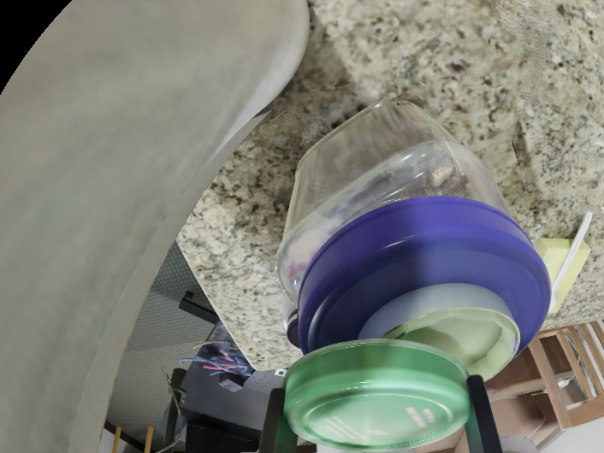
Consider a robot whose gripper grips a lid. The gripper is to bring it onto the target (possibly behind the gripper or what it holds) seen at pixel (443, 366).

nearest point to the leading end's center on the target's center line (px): (447,379)
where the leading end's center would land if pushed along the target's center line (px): (374,379)
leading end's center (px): (376,392)
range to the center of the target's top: 13.0 cm
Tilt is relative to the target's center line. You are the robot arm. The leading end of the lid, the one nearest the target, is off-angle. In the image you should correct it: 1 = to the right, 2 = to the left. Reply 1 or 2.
2
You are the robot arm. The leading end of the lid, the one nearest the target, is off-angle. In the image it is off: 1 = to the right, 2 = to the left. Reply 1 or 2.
1
